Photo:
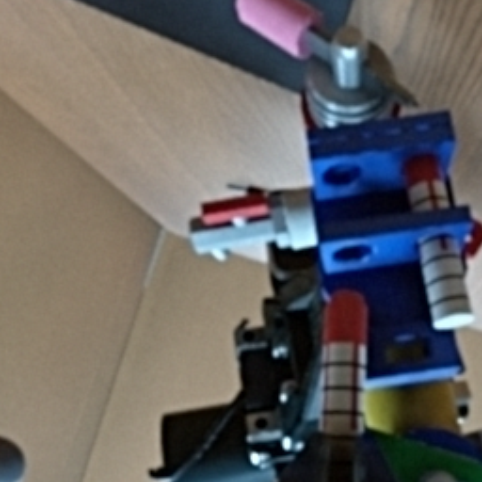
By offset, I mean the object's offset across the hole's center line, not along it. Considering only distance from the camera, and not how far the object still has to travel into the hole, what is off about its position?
It is too close to the camera
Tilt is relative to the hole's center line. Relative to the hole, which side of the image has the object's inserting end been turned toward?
Right
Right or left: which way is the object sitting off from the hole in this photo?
left
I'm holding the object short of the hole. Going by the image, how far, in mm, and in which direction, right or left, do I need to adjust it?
3.1 mm, right
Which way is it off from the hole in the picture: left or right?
Left
